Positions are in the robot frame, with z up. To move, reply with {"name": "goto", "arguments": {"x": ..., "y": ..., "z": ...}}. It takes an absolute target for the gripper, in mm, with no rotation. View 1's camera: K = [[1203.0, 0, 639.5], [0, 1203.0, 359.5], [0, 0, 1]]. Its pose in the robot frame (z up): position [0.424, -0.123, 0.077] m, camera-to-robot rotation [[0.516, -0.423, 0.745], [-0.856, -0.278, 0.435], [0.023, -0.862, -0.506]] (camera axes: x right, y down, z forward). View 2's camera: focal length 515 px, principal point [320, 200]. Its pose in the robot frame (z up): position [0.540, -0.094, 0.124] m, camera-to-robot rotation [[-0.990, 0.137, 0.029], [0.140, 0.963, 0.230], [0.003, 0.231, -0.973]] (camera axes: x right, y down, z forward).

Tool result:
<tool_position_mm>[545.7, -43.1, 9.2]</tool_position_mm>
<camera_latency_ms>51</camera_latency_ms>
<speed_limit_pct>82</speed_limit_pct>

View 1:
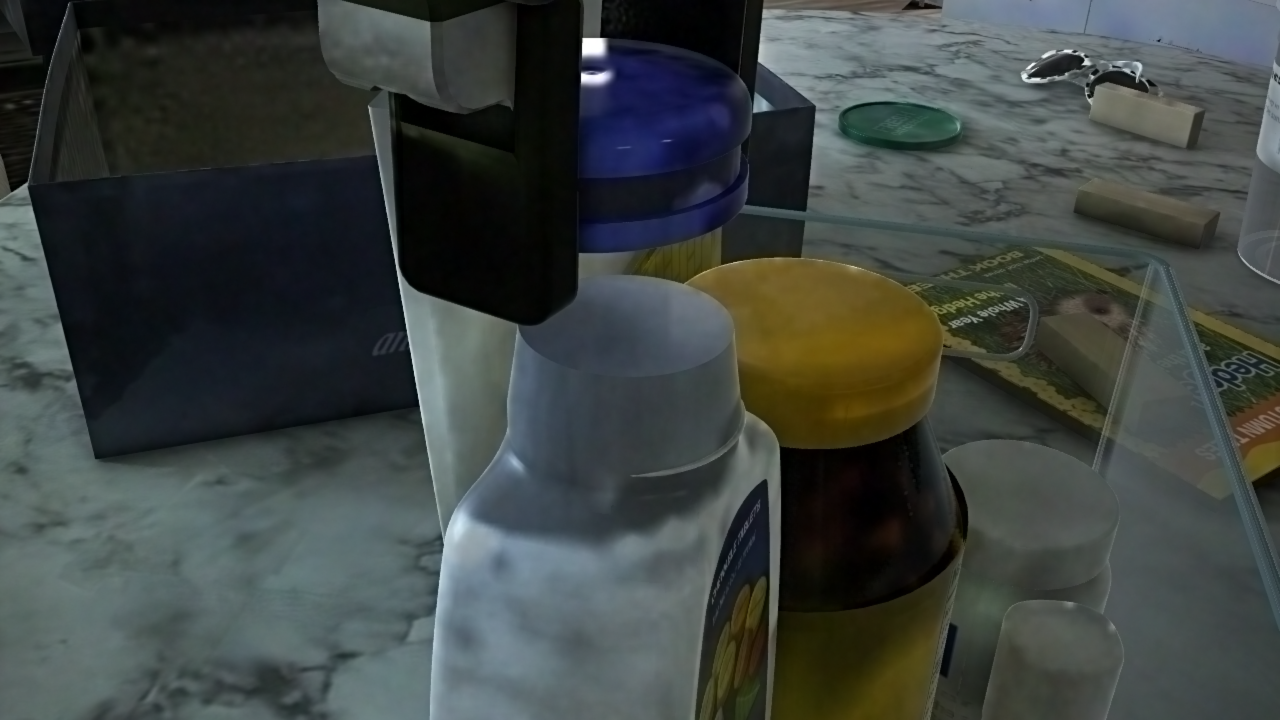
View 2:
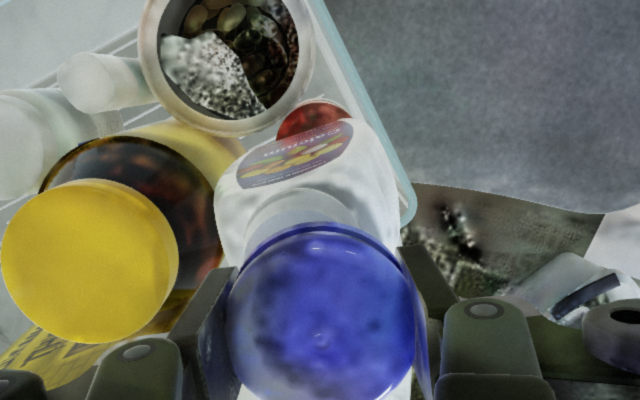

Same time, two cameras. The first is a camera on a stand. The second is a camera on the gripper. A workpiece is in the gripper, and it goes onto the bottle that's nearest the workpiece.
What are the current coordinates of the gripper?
[545.7, -43.1, 9.2]

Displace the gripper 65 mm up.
{"name": "goto", "arguments": {"x": 545.7, "y": -43.1, "z": 74.2}}

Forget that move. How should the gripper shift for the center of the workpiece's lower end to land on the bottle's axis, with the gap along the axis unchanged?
{"name": "goto", "arguments": {"x": 550.6, "y": -45.7, "z": 9.2}}
